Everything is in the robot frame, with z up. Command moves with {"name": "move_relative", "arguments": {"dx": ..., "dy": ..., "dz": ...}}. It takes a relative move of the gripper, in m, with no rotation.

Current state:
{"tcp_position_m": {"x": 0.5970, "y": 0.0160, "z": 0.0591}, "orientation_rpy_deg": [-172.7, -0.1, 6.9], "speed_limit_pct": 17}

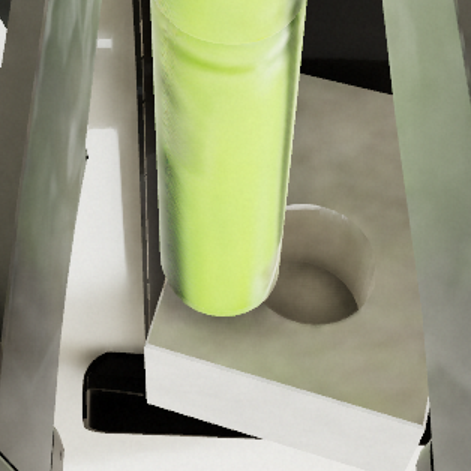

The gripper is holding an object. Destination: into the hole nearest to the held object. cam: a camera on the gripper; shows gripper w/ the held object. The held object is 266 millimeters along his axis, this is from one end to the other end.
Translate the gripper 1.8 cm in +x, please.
{"name": "move_relative", "arguments": {"dx": 0.0180, "dy": 0.0000, "dz": 0.0000}}
